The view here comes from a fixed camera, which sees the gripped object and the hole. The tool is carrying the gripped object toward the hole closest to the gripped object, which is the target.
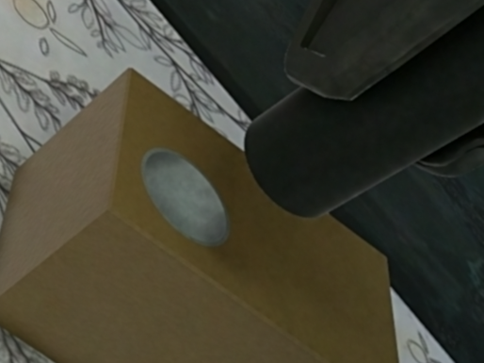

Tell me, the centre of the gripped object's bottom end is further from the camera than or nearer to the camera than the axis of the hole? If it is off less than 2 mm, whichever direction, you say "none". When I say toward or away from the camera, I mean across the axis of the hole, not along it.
Nearer

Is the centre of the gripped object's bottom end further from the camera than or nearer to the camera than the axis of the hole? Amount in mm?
7.3 mm nearer

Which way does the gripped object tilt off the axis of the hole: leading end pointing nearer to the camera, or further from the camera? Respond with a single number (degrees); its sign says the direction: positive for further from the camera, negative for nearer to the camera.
12

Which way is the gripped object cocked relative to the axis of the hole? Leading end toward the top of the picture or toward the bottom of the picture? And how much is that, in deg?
3° up

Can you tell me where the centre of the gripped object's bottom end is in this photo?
(288,166)

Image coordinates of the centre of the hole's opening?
(186,196)

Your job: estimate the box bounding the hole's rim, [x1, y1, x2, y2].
[144, 151, 226, 242]

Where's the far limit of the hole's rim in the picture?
(207,180)

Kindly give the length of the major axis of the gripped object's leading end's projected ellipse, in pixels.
118

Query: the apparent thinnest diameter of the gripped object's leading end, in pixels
71

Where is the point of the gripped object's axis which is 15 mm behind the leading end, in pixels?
(376,110)

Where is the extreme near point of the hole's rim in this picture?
(163,212)

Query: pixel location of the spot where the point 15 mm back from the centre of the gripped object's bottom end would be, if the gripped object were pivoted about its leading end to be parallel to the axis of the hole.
(382,98)

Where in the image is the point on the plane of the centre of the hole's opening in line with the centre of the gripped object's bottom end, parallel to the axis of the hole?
(187,240)

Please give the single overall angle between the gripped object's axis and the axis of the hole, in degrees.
12
